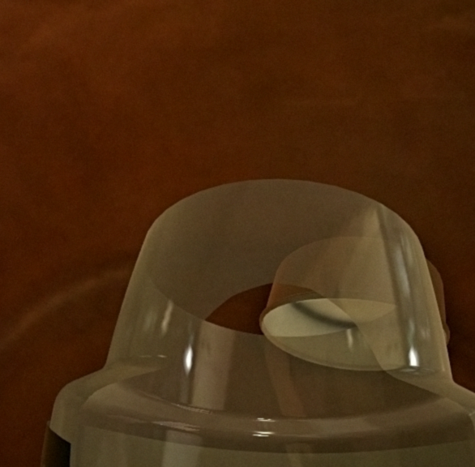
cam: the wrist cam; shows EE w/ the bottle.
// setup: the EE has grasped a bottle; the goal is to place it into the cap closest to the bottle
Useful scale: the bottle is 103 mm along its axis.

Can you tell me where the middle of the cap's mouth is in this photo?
(352, 343)
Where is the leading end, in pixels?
(282, 288)
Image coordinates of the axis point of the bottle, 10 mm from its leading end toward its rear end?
(279, 364)
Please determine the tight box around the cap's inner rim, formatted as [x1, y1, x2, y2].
[263, 296, 446, 369]
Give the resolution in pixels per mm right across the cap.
4.7
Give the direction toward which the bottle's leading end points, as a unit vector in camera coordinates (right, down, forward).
[0.02, -0.77, 0.64]
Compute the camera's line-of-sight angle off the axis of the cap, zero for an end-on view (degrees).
69
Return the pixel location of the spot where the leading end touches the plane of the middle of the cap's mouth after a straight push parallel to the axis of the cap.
(289, 259)
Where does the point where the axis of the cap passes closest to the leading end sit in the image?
(350, 364)
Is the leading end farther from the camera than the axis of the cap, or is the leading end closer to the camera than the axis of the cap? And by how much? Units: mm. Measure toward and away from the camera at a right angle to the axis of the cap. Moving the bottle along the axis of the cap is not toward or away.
27 mm closer
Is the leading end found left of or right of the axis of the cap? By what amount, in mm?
13 mm left
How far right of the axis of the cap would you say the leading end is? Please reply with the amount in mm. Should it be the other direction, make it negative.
-13
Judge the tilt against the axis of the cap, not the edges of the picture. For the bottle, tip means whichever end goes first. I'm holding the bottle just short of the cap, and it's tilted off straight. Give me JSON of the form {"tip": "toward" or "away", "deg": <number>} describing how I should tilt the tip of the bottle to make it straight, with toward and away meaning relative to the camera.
{"tip": "away", "deg": 2}
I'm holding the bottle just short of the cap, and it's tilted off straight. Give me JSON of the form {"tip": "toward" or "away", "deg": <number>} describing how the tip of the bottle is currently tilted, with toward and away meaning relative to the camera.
{"tip": "toward", "deg": 2}
